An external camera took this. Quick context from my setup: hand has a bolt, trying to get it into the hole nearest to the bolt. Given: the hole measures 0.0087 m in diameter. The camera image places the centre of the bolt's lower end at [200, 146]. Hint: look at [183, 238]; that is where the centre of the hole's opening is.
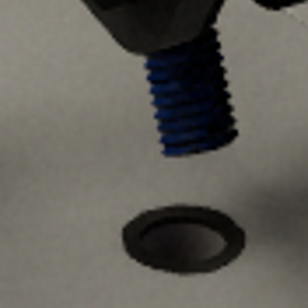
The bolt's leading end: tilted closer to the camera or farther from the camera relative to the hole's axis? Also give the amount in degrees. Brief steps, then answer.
If it were straight, the bolt would be seen about 60° from end-on
It's seen about 79° from end-on
Its top leans 79 - 60 = 19° farther from the camera, so its leading end points closer to the camera
So: 19° closer
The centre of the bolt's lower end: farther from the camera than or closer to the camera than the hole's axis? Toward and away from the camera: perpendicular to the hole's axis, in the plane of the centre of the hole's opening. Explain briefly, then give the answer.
Leading end at [200, 146], hole at [183, 238]
Gap along the axis ≈ 8.6 mm
Pushed straight in, it lands at [199, 218]
Its miss has a component of 20.6 px farther from the camera
Scale that way ≈ 5.24 px/mm
Offset = 20.6 / 5.24 = 3.9 mm
So: farther
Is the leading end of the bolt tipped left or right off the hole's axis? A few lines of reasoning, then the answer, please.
Leading end at [200, 146]
10 mm back along its center line: [181, 50]
If it were straight, that would be at [201, 59]
The difference has a component of 20.7 px left
At about 10.05 px/mm, that's 20.7 / 10.05 = 2.1 mm
Its top leans asin(2.1 / 10) = 12° that way, so its leading end points right
So: right
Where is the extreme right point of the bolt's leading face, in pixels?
[240, 138]
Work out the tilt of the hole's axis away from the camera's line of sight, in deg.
57
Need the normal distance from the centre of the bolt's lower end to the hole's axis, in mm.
4.3
